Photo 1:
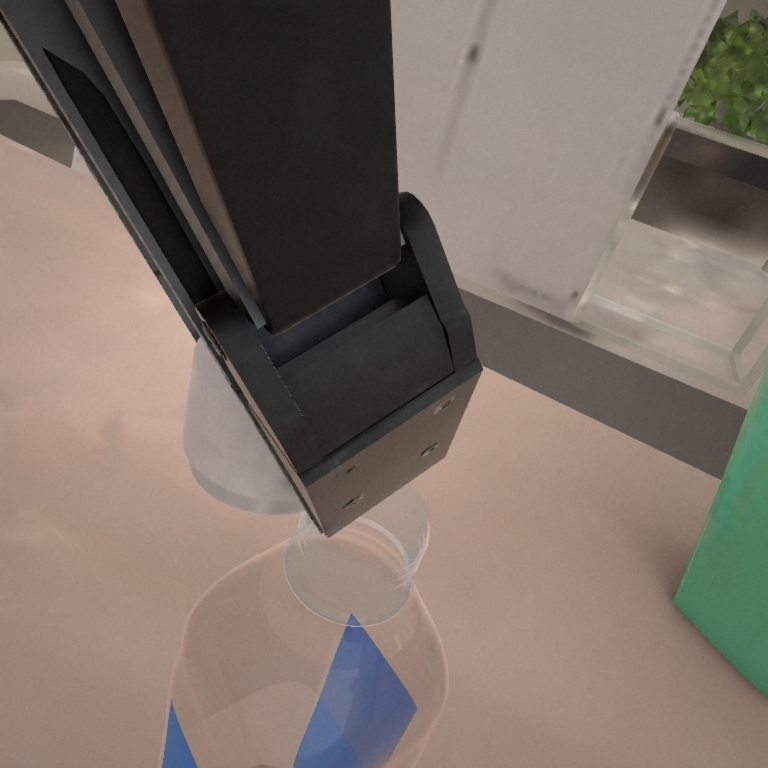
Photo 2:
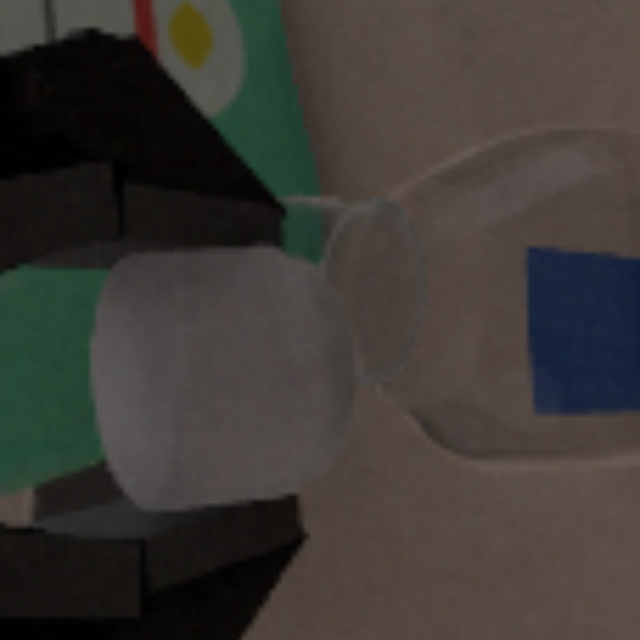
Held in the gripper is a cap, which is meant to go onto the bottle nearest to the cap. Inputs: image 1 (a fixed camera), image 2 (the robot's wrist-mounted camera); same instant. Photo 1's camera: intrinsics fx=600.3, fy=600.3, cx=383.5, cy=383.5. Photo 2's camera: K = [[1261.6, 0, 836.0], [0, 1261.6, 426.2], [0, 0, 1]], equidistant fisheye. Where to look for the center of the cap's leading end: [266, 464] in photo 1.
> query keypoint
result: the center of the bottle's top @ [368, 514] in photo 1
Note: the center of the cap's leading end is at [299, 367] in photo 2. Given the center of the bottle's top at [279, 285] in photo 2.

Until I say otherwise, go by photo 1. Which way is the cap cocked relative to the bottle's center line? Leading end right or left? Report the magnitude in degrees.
Right, 1°
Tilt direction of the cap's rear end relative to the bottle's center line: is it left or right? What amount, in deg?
Left, 1°
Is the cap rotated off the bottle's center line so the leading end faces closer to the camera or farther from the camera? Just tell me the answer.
Closer
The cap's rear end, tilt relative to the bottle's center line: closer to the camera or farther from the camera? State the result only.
Farther
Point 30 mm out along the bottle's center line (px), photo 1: [410, 398]
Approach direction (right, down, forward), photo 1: [-0.26, 0.81, 0.53]
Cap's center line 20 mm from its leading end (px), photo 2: [162, 380]
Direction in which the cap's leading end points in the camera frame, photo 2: [0.60, -0.10, 0.79]
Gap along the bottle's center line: 7.3 mm
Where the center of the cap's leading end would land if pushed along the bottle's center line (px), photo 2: [345, 368]
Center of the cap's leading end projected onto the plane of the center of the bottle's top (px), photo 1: [260, 491]
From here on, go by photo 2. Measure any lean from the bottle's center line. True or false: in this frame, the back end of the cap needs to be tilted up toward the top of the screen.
True
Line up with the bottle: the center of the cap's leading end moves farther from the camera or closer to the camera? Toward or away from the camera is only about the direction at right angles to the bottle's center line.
Farther
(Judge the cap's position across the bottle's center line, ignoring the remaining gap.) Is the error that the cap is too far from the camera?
No
